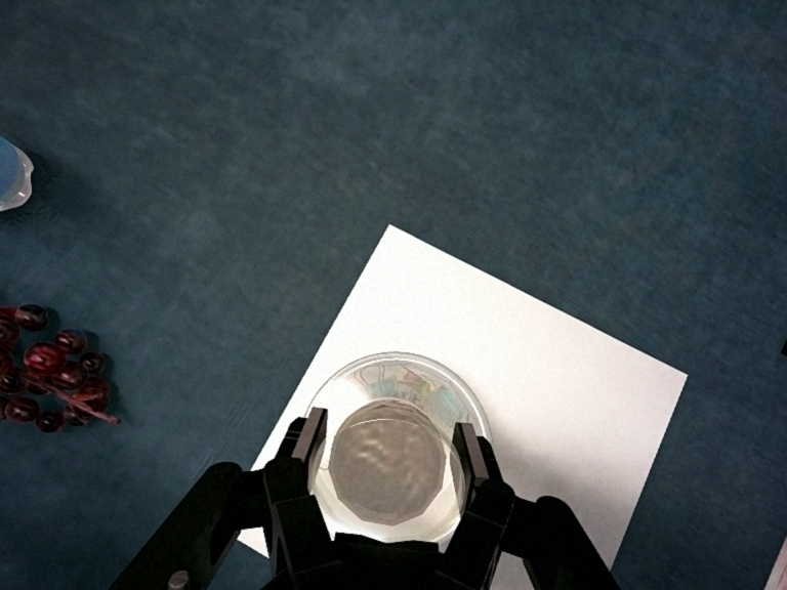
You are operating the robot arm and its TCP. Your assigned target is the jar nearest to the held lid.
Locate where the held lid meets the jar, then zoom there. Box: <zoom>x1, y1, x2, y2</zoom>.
<zoom>220, 320, 490, 590</zoom>
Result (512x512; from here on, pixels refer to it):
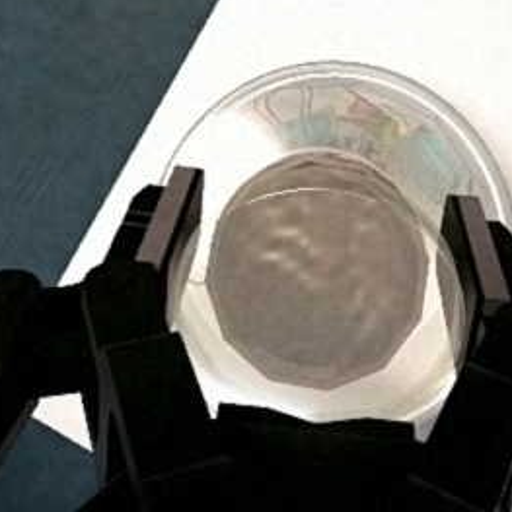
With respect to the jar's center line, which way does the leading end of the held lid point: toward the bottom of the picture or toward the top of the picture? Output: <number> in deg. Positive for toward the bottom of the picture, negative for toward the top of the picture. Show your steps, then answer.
Leading end at [317, 300]
10 mm back along its center line: [316, 329]
If it were straight, that would be at [317, 309]
The difference has a component of 21.1 px toward the bottom of the picture
At about 5.45 px/mm, that's 21.1 / 5.45 = 3.9 mm
Its tail end leans asin(3.9 / 10) = 23° that way, so its leading end points toward the top of the picture
Final answer: -23
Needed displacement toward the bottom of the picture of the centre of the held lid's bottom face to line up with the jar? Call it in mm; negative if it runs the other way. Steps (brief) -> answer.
Leading end at [317, 300], jar at [317, 270]
Gap along the axis ≈ 23.1 mm
Pushed straight on, it lands at [317, 282]
Its miss has a component of 12.2 px toward the bottom of the picture
Scale that way ≈ 4.53 px/mm
Offset = 12.2 / 4.53 = 2.7 mm
Final answer: -2.7
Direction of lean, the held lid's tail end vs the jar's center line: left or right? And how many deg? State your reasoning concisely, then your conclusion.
Leading end at [317, 300]
10 mm back along its center line: [316, 329]
If it were straight, that would be at [317, 309]
The difference has a component of 0.8 px left
At about 5.14 px/mm, that's 0.8 / 5.14 = 0.2 mm
Its tail end leans asin(0.2 / 10) = 1° that way, so its leading end points right
Final answer: Left, 1°
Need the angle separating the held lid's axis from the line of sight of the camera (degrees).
32°
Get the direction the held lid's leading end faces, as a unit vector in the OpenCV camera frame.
[0.00, -0.19, 0.98]
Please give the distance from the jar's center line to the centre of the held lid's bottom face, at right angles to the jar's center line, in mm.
2.7 mm
